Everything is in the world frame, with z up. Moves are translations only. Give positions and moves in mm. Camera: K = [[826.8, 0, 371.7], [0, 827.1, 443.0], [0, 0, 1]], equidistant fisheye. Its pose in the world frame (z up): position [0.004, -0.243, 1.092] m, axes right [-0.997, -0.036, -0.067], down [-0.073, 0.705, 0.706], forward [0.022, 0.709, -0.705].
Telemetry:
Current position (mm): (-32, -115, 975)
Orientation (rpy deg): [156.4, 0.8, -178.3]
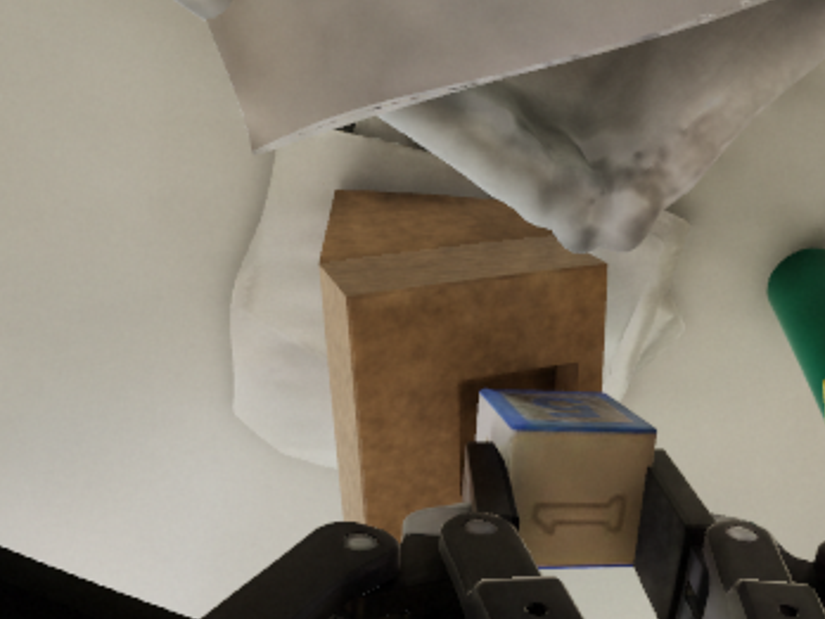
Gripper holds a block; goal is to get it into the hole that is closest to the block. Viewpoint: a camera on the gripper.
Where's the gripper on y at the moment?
-115 mm
